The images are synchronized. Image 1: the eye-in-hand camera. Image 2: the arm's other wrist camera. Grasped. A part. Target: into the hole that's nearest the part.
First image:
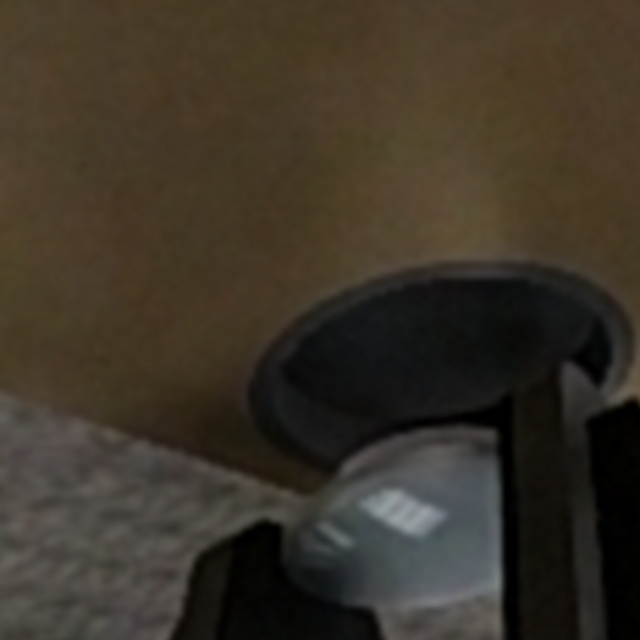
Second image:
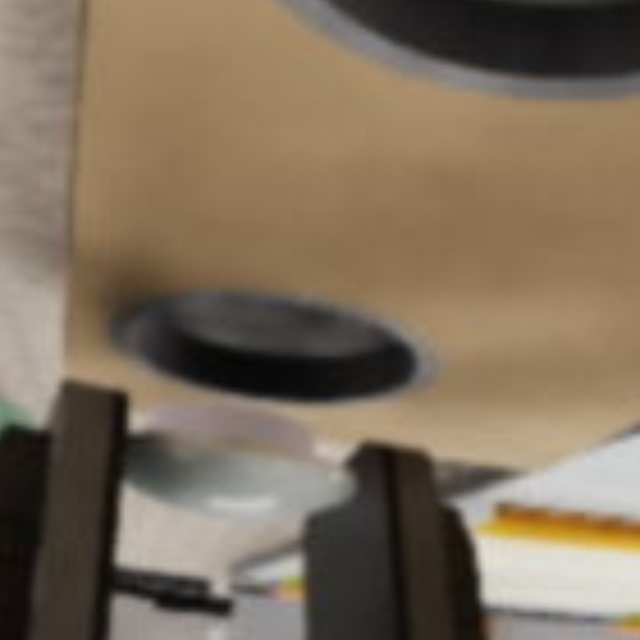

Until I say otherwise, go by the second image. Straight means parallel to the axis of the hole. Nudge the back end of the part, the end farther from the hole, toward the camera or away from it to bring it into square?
Toward the camera

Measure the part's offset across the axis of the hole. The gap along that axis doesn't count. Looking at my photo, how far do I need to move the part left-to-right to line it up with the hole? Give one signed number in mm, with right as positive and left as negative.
+4 mm
